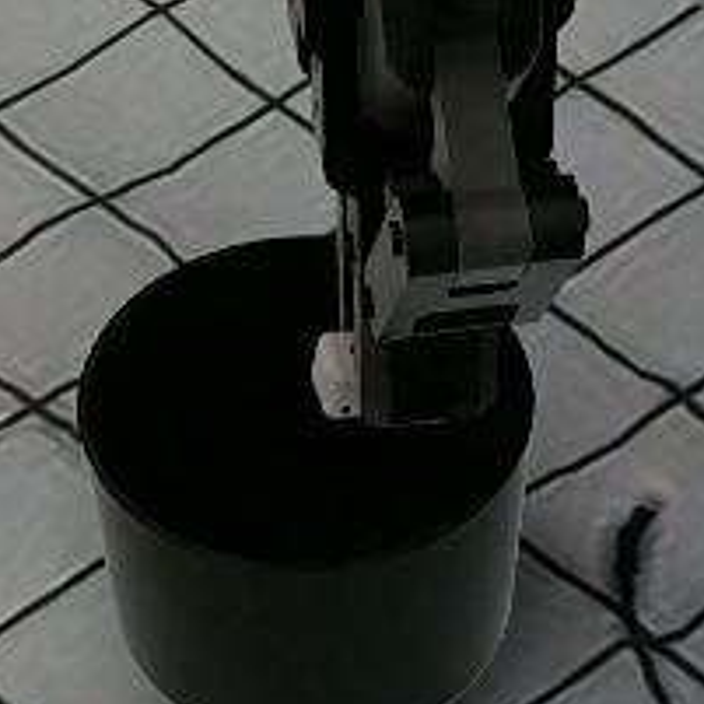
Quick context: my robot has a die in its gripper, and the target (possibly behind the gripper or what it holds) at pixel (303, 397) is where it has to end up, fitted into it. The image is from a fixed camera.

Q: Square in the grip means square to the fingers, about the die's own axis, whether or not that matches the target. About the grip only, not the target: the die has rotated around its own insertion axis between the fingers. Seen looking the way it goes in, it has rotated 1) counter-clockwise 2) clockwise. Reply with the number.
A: 1

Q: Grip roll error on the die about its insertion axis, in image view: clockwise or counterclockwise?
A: counterclockwise

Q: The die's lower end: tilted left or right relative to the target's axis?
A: Left

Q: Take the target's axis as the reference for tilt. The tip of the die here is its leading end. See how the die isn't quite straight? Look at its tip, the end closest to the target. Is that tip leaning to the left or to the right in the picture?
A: Left

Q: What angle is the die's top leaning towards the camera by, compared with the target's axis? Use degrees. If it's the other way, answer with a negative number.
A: -2

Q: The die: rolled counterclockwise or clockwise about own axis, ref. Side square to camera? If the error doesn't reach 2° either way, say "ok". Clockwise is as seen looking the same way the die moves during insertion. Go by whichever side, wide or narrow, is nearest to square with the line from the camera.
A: Counterclockwise

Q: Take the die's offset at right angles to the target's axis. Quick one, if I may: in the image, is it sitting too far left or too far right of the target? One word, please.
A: right

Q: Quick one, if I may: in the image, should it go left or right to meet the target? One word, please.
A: left

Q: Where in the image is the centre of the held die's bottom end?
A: (348, 397)

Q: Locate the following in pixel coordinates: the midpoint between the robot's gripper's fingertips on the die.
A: (416, 345)

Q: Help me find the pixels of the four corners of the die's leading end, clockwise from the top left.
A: (307, 376), (371, 370), (389, 418), (325, 424)

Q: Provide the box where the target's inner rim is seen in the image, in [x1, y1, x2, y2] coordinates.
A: [87, 243, 522, 562]

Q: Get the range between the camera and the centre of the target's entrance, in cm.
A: 63.2 cm

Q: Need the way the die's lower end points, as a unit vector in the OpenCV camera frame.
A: [-0.03, 0.70, 0.71]

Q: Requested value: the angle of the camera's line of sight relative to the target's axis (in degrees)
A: 42°

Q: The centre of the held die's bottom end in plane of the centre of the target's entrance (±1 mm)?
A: Yes

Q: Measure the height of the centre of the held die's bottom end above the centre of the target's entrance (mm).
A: 0.7 mm

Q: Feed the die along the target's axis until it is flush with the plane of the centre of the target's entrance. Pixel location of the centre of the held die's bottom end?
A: (348, 400)
